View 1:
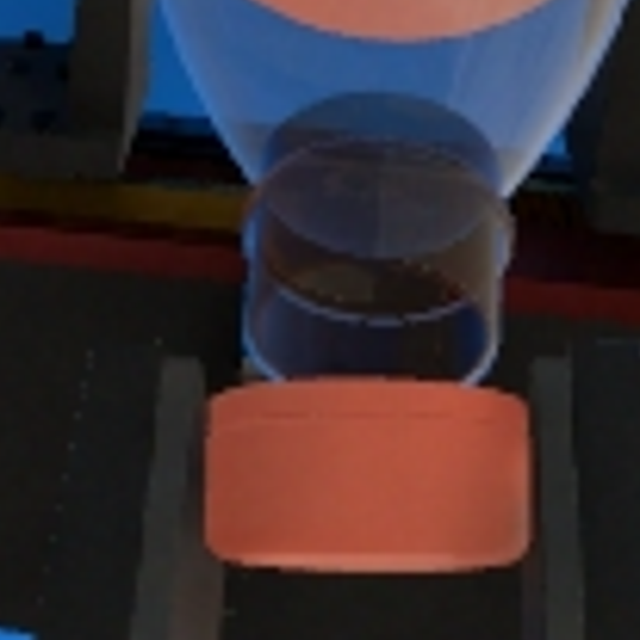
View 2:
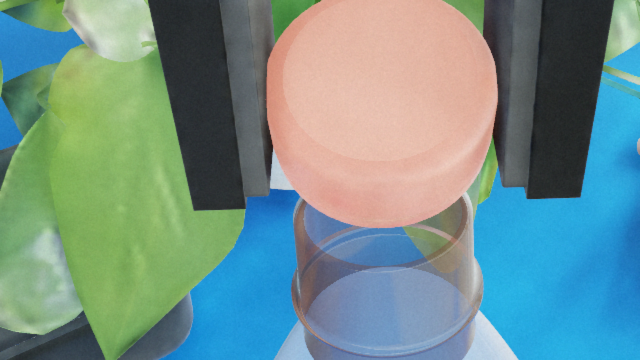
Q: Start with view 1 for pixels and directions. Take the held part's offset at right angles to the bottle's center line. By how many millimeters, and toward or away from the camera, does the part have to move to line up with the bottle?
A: 4.3 mm away from the camera.

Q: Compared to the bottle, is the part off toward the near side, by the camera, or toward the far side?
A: Toward the near side, 4.3 mm.

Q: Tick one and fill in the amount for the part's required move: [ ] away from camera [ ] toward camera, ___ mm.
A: Away from camera, 4.3 mm

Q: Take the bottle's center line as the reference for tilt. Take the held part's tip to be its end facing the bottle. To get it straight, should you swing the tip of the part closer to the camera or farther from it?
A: farther

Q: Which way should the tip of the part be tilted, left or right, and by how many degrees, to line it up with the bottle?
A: Right, 2.3 degrees

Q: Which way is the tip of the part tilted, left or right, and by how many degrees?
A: Left, 2.3 degrees
